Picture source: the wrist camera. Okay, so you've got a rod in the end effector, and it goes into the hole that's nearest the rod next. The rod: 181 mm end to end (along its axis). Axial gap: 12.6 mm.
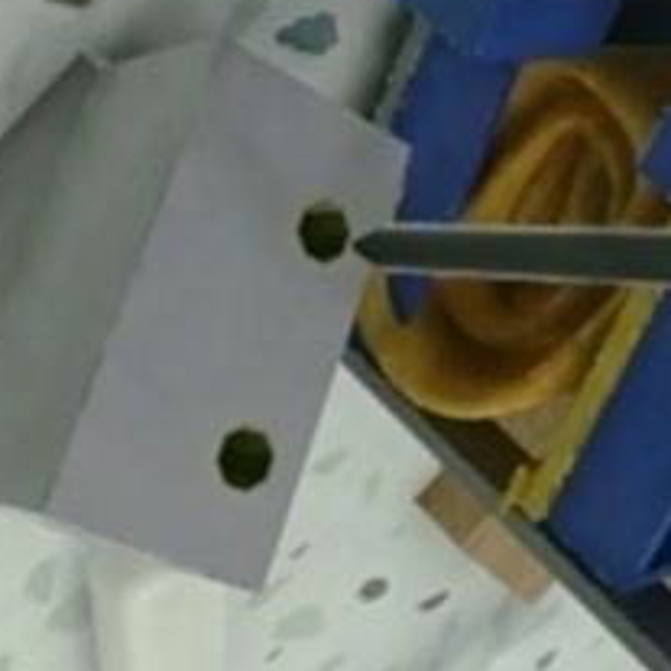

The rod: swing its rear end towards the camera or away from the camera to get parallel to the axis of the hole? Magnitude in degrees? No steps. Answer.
towards, 1 deg
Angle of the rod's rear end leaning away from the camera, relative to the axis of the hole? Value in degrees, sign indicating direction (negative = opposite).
1
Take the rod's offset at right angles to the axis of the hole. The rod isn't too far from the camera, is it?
No, it isn't.
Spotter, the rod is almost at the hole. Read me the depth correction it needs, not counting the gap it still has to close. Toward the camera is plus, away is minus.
-3.3 mm
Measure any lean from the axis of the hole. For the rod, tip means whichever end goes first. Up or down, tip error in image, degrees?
Up 3°
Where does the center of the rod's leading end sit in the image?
[356, 246]
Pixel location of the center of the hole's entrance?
[324, 231]
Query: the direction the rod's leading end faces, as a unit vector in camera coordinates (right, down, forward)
[-0.62, 0.00, 0.79]
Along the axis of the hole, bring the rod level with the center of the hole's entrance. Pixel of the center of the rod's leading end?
[306, 249]
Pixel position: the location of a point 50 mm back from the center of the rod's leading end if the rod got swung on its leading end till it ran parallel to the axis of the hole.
[604, 232]
